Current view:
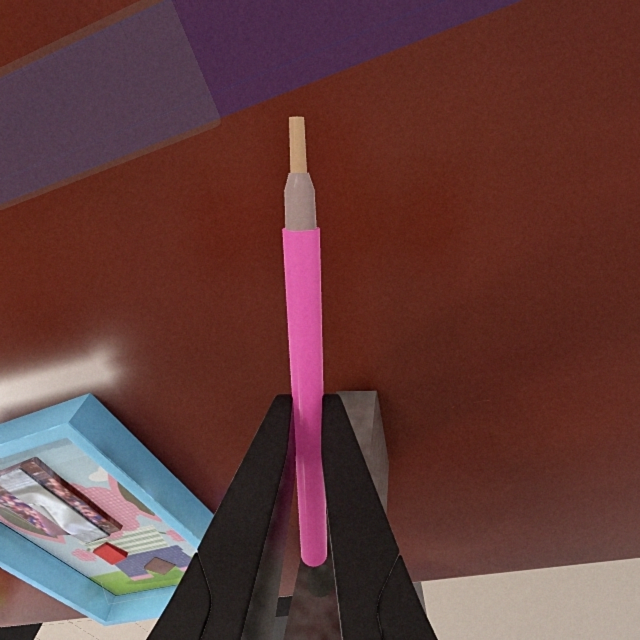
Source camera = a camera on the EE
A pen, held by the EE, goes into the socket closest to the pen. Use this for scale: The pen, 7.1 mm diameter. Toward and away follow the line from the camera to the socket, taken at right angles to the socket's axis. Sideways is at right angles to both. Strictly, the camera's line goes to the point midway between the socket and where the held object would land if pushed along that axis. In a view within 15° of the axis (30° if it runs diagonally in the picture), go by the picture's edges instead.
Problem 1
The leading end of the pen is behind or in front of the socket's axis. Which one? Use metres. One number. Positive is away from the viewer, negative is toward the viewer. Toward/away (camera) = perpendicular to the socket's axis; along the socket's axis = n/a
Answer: 0.0024
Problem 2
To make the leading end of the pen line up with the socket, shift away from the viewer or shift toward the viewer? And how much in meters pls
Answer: Toward, 0.0024 m
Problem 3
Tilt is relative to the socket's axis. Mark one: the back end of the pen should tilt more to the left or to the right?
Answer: left
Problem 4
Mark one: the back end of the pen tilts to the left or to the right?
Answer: right
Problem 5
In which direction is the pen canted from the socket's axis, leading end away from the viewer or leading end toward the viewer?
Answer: Toward
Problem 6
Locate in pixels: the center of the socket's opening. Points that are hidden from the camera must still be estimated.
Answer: [320, 580]
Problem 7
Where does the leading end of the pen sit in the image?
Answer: [314, 554]
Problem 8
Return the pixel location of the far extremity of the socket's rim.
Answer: [315, 566]
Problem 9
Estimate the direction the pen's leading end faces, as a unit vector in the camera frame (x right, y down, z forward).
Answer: [0.02, 0.93, 0.37]
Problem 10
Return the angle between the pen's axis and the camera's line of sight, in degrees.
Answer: 37 deg
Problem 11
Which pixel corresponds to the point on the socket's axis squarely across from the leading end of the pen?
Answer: [313, 564]
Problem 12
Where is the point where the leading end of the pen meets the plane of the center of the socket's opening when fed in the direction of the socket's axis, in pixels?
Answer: [320, 570]
